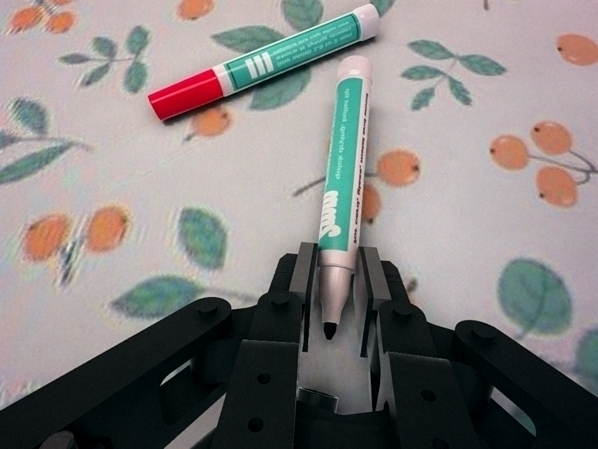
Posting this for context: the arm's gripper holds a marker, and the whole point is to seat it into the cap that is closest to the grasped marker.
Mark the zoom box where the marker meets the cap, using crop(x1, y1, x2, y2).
crop(190, 259, 380, 449)
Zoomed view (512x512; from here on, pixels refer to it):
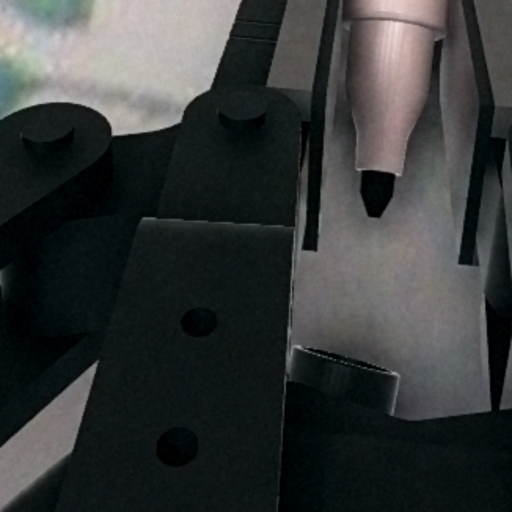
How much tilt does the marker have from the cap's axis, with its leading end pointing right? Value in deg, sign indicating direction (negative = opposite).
6
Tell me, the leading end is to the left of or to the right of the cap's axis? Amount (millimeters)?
0.0 mm
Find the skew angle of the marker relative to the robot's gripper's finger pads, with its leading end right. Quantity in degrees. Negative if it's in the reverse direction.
-2
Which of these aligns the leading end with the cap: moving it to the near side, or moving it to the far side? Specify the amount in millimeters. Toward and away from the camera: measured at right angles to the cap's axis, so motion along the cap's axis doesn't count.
Hard to tell from this view: somewhere between 2.0 mm to the far side and 17.0 mm to the far side. A closer look or another angle would help.
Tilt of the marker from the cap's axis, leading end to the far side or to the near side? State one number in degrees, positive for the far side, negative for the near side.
4
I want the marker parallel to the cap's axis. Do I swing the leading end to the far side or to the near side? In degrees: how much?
Near side, 4°
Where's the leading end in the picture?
[374, 217]
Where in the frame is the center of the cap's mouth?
[345, 359]
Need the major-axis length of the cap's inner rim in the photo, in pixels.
94 px
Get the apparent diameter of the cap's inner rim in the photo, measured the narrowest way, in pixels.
6 px
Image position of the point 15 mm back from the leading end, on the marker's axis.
[385, 106]
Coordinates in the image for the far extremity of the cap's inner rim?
[346, 357]
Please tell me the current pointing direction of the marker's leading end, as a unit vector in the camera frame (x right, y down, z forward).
[-0.13, 0.93, -0.33]
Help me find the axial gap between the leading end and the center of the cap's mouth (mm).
18.4 mm
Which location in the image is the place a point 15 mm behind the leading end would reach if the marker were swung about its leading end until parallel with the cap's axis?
[395, 109]
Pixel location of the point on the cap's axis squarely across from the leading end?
[373, 222]
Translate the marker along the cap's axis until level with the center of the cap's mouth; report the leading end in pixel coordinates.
[344, 363]
